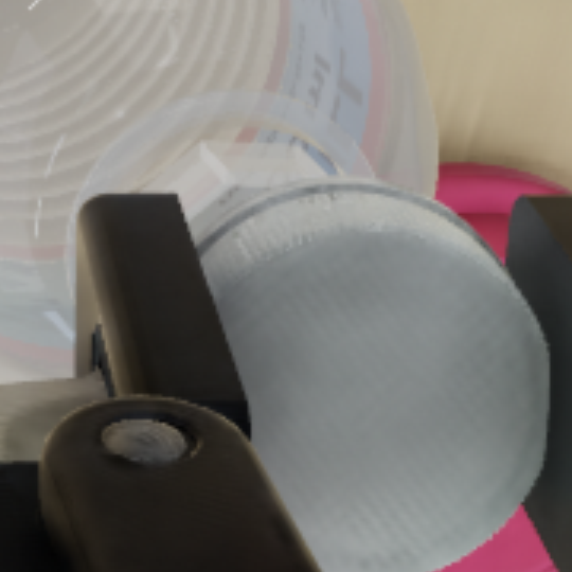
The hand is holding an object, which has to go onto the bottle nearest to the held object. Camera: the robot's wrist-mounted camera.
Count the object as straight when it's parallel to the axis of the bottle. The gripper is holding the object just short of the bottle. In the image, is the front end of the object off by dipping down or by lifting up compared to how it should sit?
down

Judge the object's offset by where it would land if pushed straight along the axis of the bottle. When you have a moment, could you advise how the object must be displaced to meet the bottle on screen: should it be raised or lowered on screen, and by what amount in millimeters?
Lowered, 4.9 mm

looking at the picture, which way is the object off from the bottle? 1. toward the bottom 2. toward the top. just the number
2

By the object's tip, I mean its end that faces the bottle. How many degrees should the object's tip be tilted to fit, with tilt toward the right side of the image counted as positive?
-8.0°

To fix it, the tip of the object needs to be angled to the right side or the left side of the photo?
It needs to be angled to the left side.

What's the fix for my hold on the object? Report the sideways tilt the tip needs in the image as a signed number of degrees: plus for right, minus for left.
-8.0°

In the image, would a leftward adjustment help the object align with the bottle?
No

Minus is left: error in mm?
-2.6 mm
